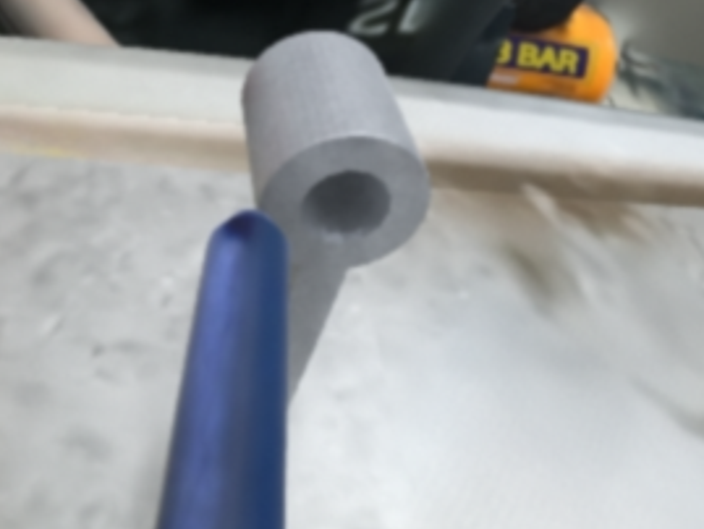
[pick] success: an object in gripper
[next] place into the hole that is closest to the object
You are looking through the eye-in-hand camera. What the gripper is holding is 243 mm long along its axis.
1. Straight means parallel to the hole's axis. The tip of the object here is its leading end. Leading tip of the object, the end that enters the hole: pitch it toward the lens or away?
Toward the lens
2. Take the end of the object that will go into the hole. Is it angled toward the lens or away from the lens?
Away from the lens
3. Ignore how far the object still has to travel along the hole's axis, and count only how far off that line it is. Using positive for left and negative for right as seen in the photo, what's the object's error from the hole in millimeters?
+12.3 mm
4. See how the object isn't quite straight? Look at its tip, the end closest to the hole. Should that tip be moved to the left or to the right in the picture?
Left
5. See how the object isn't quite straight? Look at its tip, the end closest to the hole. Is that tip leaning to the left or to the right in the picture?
Right
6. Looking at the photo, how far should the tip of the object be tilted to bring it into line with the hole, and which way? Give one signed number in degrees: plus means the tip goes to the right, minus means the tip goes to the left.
-8°
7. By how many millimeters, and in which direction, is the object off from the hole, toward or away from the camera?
3.6 mm toward the camera
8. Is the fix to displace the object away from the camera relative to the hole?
Yes
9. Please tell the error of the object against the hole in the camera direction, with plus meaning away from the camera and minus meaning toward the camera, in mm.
-3.6 mm
